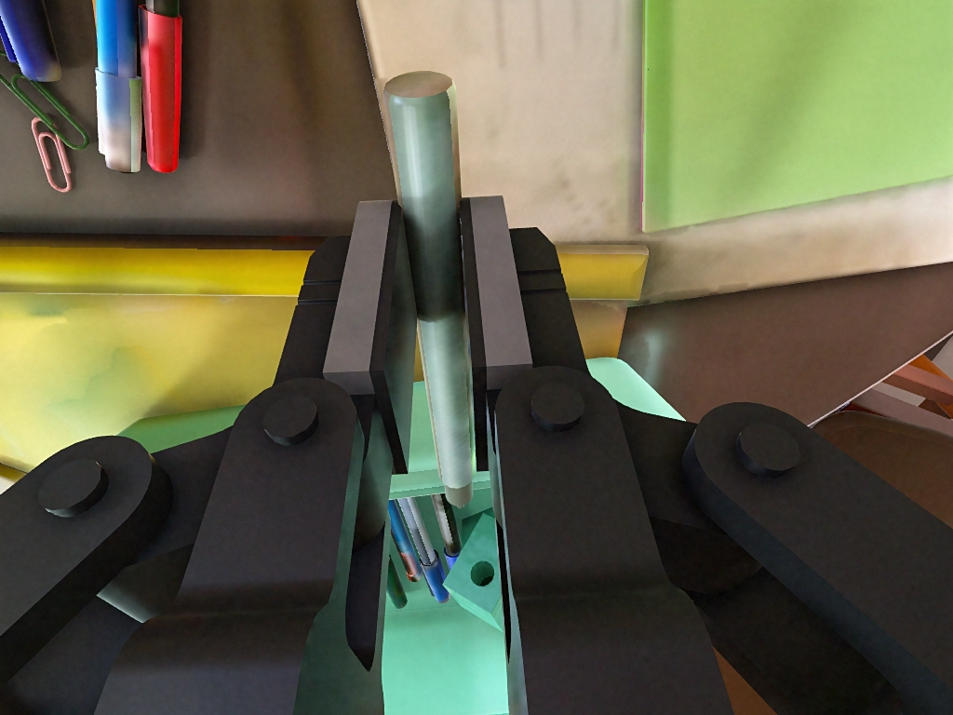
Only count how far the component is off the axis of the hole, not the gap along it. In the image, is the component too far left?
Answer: No
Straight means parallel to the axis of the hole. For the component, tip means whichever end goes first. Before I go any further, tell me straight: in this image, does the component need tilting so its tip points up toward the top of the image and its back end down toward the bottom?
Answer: Yes
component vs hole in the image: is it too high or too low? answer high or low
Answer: low
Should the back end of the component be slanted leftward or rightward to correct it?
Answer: It should be slanted leftward.
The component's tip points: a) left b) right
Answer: a
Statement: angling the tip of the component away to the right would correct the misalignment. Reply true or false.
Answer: true
